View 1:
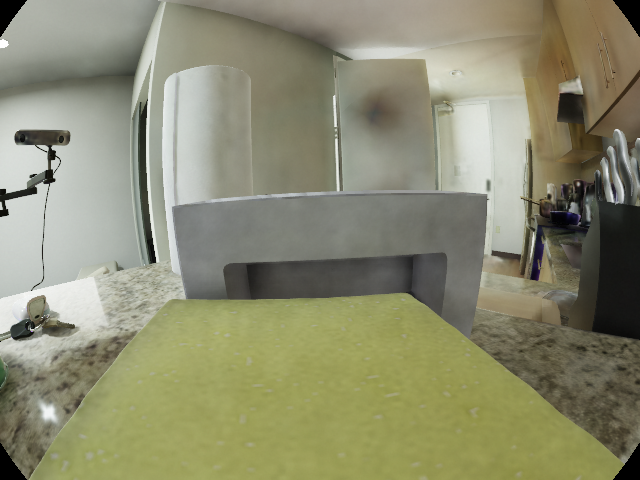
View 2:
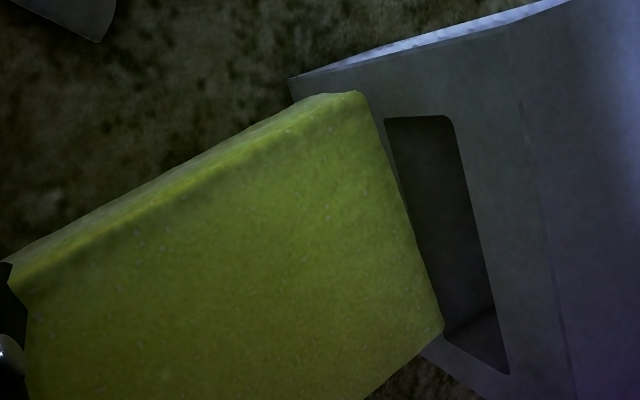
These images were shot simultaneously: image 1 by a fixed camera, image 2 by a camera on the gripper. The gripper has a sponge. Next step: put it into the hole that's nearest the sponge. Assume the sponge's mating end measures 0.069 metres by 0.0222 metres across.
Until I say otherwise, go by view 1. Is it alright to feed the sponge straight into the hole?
Not yet. Tilt the sponge's back end 7° left, pivoting on its leading end. Turn it 3° counterclockwise, as seen from its back end. Move the sponge 16.1 mm right and 2.7 mm to the near side. Then guide it straight in.
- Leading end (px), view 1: (290, 331)
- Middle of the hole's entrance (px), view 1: (341, 298)
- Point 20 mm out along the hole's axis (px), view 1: (351, 331)
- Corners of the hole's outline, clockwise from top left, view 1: (222, 263), (448, 250), (440, 321), (235, 338)
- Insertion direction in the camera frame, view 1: [-0.05, -0.20, 0.98]
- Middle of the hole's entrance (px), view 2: (447, 247)
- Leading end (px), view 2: (386, 211)
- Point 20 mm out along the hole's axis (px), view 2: (388, 281)
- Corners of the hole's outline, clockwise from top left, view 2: (382, 117), (450, 114), (513, 380), (444, 339)
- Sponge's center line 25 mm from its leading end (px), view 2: (309, 265)
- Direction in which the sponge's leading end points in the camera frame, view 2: [0.79, -0.51, 0.34]
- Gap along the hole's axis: 12.9 mm
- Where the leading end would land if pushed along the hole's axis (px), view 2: (424, 192)
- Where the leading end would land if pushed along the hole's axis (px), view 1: (292, 310)
